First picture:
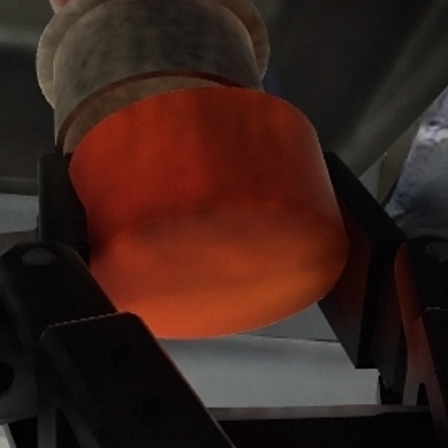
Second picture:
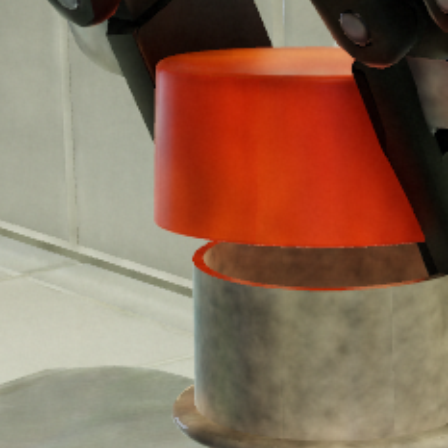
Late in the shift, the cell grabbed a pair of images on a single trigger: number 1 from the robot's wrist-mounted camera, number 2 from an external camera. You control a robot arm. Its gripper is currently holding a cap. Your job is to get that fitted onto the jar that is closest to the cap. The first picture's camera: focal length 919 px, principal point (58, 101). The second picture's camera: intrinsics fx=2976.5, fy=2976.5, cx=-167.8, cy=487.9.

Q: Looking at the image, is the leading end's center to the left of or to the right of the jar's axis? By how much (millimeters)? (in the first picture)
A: 4.3 mm right
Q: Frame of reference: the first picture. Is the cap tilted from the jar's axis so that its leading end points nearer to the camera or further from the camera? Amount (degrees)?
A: 5.7° nearer
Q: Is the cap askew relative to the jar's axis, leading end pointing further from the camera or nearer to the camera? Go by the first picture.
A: Nearer
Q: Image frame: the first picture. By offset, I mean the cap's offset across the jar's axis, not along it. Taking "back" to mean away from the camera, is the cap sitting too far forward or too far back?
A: too far back
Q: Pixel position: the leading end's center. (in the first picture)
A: (192, 166)
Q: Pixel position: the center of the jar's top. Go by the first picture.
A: (164, 149)
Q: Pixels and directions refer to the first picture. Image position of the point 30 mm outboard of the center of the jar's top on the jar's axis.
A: (186, 294)
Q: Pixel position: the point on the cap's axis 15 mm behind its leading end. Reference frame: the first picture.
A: (205, 240)
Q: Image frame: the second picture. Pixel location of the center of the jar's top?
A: (332, 253)
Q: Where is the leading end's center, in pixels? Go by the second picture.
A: (311, 223)
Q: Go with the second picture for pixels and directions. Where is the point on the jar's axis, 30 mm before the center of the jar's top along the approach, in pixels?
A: (328, 36)
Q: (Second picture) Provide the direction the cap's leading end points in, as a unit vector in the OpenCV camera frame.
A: [0.01, 0.97, 0.23]
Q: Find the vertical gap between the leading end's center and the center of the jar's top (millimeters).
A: 3.4
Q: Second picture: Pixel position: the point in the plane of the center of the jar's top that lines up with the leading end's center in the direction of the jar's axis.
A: (311, 247)
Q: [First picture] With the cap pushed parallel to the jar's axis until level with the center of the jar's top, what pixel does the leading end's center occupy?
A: (189, 151)
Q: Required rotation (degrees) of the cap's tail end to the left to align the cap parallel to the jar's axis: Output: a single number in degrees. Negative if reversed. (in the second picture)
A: 2.6
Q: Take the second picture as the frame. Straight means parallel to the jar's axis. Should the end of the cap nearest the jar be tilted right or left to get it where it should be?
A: right
